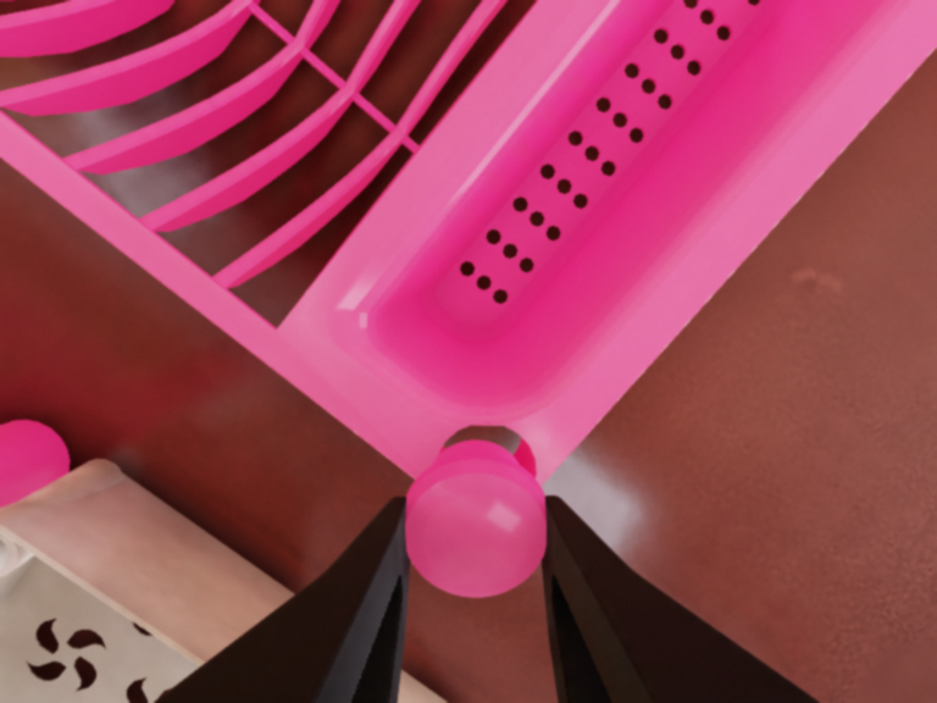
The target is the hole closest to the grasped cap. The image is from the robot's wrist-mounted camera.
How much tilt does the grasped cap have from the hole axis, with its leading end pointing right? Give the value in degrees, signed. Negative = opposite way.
1.8
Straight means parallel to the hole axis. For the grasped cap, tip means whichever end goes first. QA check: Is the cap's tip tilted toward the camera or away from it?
The tip is tilted 6.0° toward the camera.
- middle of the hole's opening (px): [485, 470]
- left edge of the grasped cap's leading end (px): [426, 489]
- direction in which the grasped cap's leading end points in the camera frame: [0.01, -0.27, 0.96]
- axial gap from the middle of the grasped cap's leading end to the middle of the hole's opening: 8.7 mm
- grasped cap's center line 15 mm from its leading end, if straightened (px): [477, 515]
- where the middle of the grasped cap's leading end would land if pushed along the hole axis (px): [474, 470]
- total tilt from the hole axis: 6.3°
